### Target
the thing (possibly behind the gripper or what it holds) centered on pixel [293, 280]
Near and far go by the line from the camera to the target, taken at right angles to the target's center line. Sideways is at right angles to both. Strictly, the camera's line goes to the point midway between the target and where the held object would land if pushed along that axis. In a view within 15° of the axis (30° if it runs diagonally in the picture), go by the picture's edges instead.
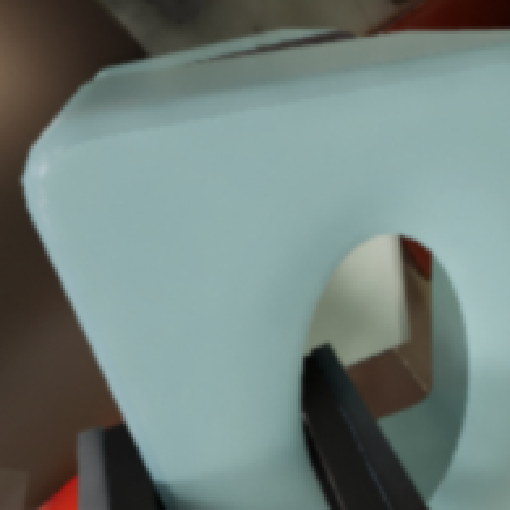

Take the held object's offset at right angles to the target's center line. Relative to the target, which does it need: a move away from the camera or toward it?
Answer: toward
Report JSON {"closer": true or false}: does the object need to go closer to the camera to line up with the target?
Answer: {"closer": true}
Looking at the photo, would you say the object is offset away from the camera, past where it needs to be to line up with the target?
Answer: Yes
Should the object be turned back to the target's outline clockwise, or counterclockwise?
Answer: counterclockwise
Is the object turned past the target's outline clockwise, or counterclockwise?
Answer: clockwise
